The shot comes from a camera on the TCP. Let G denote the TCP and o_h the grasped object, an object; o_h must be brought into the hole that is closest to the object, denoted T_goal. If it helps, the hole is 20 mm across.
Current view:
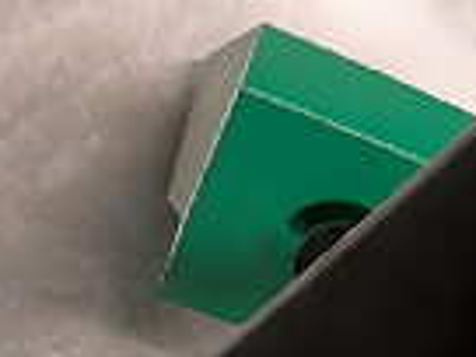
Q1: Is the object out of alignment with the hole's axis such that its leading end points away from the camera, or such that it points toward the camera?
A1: away
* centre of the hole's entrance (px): [336, 245]
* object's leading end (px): [338, 258]
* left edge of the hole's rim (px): [280, 241]
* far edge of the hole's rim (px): [334, 286]
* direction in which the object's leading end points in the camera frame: [-0.01, -0.41, 0.91]
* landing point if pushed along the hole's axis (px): [339, 245]
